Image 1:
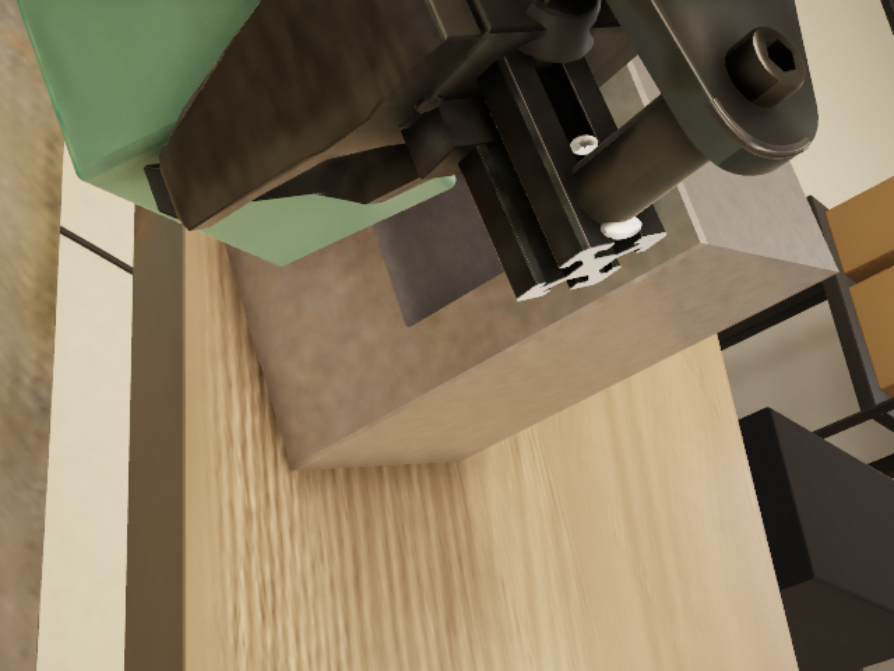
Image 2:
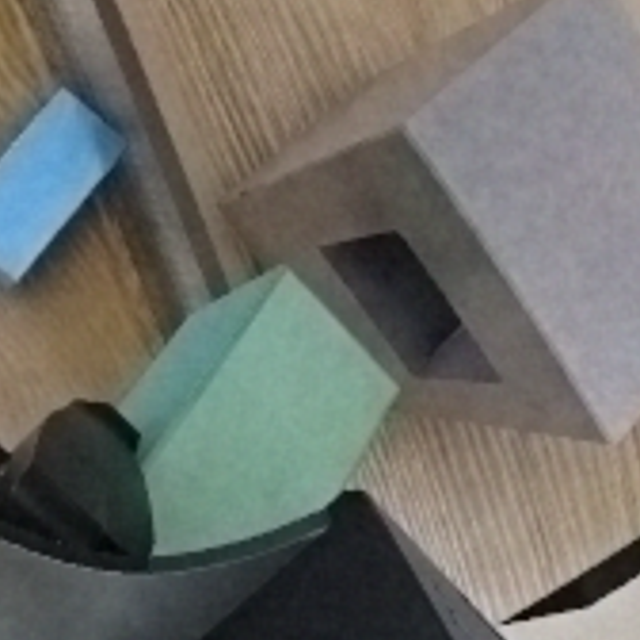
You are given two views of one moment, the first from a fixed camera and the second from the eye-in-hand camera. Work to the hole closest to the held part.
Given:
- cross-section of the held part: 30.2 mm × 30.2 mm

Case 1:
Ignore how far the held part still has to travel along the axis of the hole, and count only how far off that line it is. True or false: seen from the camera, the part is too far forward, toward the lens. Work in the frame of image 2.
False

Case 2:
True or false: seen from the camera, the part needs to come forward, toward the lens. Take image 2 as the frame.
True

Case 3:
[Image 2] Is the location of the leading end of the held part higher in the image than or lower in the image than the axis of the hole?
Higher

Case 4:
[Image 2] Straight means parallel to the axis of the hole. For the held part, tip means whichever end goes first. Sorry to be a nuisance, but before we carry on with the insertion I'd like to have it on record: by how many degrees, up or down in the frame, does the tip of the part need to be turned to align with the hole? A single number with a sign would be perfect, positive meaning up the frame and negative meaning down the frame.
-12°

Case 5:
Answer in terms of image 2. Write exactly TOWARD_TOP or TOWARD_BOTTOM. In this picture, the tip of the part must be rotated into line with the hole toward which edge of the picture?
TOWARD_BOTTOM

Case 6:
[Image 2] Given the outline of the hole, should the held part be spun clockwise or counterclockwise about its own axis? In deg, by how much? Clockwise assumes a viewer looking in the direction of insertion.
0°

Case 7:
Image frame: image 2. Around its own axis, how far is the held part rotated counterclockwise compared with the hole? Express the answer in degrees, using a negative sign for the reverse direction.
0

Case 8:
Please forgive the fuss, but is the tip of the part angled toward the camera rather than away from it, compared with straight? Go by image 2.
No

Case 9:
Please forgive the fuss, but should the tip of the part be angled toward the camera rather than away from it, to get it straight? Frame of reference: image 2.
Yes

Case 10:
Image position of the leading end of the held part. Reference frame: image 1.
(334, 139)

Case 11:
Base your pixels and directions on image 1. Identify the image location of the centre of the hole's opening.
(449, 193)

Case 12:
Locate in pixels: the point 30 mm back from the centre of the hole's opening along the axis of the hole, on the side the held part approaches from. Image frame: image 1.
(322, 166)

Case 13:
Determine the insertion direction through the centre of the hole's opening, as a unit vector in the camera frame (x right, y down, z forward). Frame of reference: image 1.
[0.60, 0.04, 0.80]

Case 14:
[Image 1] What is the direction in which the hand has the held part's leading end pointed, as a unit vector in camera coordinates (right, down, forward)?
[0.24, 0.11, 0.97]

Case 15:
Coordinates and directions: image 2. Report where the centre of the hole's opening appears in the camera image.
(406, 311)

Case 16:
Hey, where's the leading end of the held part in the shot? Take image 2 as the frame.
(293, 348)

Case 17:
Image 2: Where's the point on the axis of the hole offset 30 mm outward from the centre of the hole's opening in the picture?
(289, 421)

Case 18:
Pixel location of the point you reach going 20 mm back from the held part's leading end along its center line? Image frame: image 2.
(239, 430)

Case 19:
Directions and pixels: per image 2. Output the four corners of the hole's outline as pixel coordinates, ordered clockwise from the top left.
(316, 247), (397, 229), (504, 384), (412, 376)

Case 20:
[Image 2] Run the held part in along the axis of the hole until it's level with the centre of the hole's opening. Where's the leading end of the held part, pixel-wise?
(371, 276)

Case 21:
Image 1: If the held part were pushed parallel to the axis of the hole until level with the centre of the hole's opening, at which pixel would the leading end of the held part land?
(418, 158)

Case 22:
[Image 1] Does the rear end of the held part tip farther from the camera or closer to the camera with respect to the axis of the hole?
Closer
